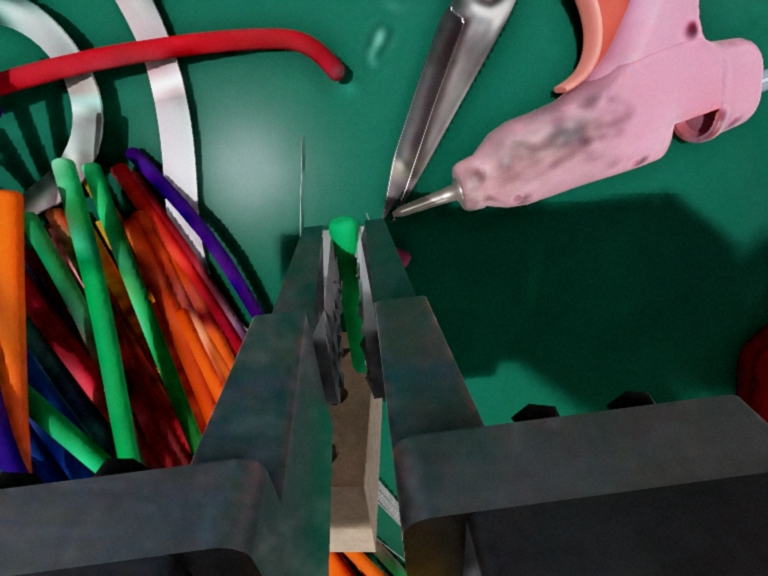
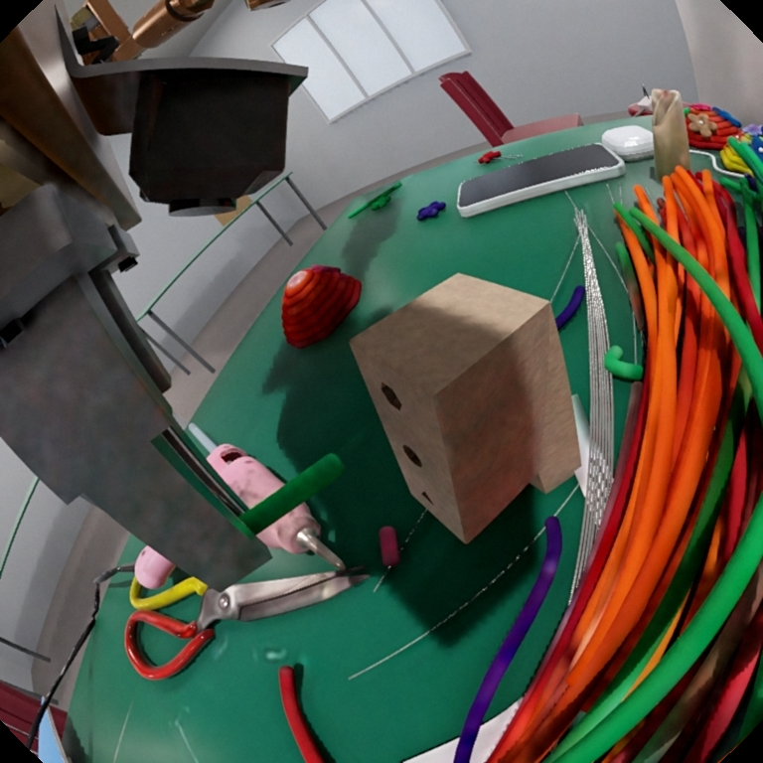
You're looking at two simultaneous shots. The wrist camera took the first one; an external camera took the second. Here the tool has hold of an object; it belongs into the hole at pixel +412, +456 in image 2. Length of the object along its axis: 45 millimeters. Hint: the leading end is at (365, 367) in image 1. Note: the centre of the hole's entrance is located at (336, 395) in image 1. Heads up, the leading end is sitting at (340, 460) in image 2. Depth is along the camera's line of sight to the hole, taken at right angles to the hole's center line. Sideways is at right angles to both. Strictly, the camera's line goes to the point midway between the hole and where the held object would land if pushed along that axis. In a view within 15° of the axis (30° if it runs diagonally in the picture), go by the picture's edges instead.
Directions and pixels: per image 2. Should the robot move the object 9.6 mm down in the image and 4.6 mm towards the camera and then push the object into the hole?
Yes. It's already straight, so go ahead.
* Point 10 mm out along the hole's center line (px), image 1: (331, 371)
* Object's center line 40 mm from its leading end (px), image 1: (345, 239)
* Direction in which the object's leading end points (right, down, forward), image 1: [0.08, 0.83, 0.55]
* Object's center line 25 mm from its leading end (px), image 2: (255, 520)
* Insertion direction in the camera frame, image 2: [0.78, -0.55, 0.31]
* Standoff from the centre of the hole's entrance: 13.5 mm
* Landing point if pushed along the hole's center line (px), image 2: (384, 427)
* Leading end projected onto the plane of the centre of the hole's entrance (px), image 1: (369, 401)
